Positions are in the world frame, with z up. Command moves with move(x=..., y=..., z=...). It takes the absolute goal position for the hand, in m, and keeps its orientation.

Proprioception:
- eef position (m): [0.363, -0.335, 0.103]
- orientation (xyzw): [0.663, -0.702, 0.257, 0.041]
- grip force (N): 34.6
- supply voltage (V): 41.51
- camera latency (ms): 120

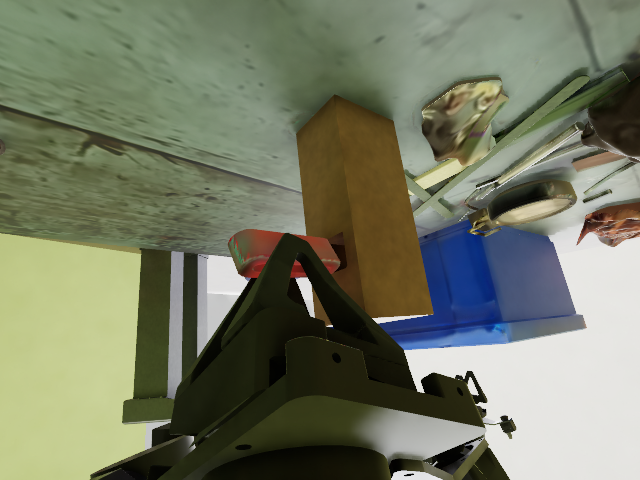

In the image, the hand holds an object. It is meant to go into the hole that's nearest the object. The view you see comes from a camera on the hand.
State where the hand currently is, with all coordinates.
[0.363, -0.335, 0.103]

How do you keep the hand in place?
move(x=0.363, y=-0.335, z=0.103)
